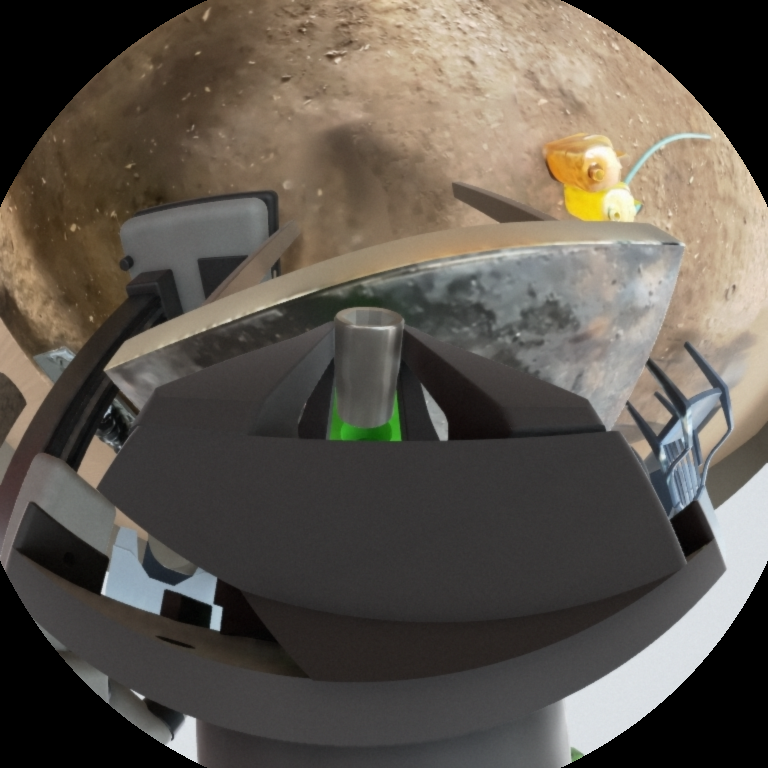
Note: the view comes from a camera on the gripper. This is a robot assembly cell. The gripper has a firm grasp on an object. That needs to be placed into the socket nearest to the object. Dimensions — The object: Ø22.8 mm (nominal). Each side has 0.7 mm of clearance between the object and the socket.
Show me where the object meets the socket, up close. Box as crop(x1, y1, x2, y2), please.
crop(220, 240, 530, 550)
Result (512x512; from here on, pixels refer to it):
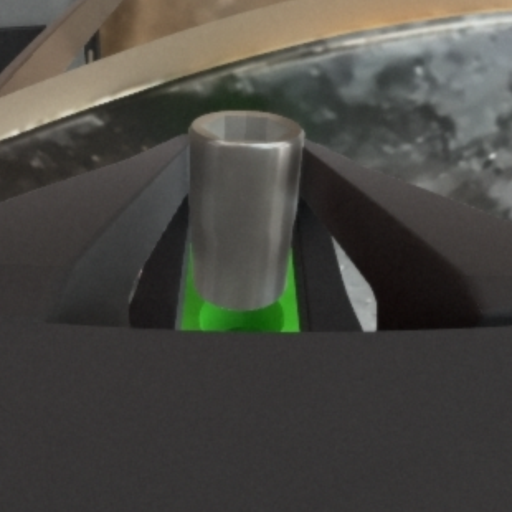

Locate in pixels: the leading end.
(239, 283)

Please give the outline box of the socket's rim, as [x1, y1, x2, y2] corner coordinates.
[199, 284, 284, 353]

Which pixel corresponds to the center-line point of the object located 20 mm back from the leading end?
(242, 206)

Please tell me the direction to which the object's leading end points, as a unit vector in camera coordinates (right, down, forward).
[-0.07, 0.86, 0.51]

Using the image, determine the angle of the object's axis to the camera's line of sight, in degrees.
54

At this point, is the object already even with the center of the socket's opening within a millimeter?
no

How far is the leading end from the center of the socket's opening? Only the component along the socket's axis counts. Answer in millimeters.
25.3 mm

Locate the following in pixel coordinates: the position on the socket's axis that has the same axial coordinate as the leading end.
(240, 257)

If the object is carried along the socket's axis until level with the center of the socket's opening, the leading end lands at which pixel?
(241, 341)

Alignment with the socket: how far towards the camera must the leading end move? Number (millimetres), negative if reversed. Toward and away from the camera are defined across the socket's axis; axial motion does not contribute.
-8.1

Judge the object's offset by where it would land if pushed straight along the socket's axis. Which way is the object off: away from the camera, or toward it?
toward

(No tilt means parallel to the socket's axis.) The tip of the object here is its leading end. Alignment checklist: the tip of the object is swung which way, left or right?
left

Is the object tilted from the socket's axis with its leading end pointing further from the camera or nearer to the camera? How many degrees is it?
15° nearer

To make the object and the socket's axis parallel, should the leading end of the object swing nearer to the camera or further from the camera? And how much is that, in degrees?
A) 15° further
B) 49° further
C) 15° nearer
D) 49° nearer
A
